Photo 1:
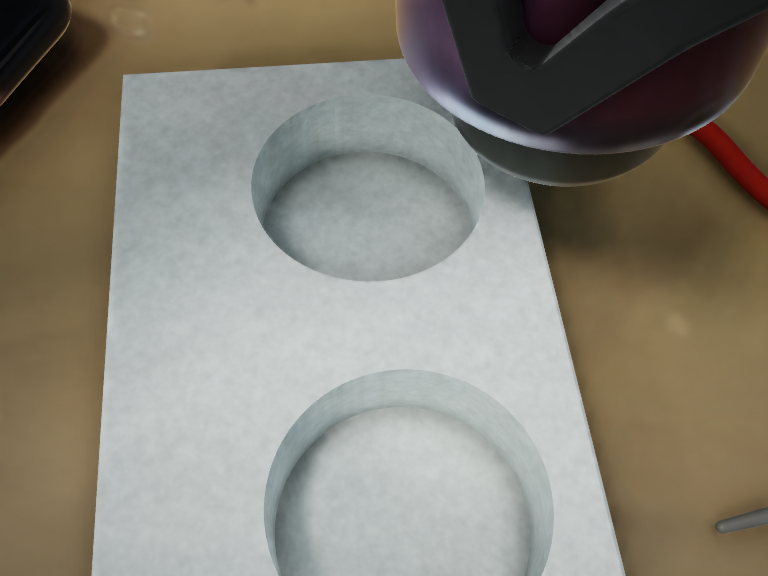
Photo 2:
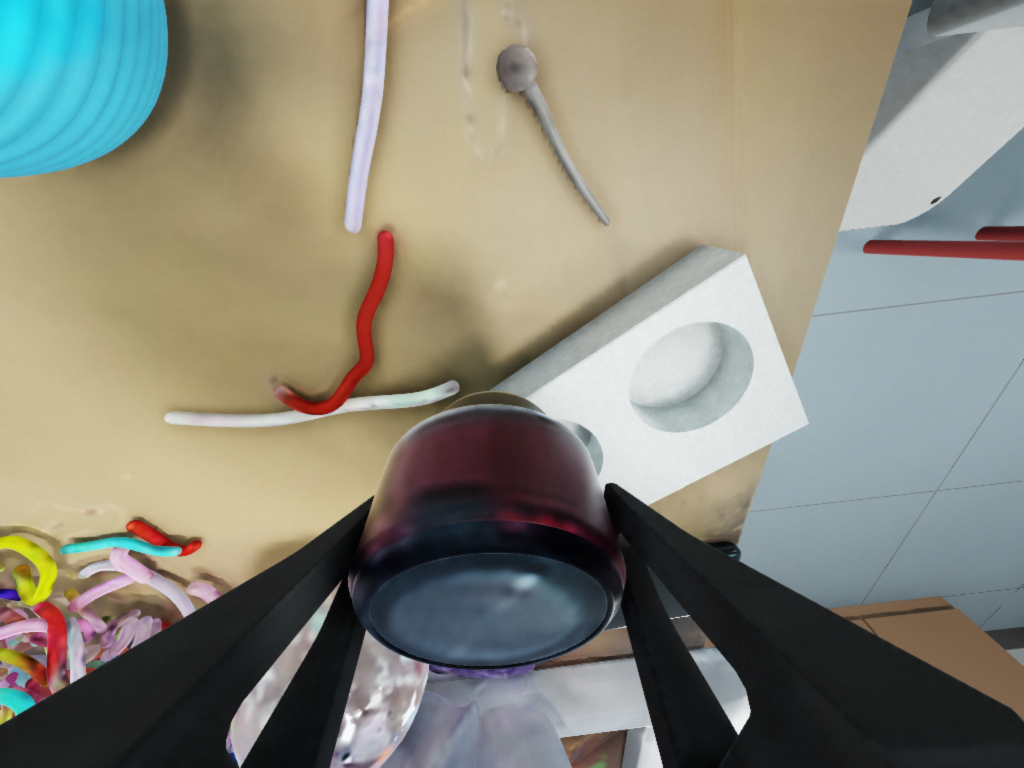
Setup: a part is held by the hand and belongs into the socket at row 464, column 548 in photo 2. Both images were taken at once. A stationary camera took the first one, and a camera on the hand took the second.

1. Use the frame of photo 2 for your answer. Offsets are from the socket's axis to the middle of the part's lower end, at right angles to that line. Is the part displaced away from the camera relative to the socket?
No

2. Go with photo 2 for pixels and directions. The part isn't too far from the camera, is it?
No, it isn't.

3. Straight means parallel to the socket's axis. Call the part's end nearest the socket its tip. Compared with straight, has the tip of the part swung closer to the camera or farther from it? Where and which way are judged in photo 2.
closer

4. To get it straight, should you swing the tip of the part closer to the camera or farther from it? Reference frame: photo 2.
farther

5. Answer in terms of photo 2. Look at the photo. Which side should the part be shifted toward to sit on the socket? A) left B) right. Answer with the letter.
B

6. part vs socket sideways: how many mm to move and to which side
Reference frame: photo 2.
22.3 mm, right
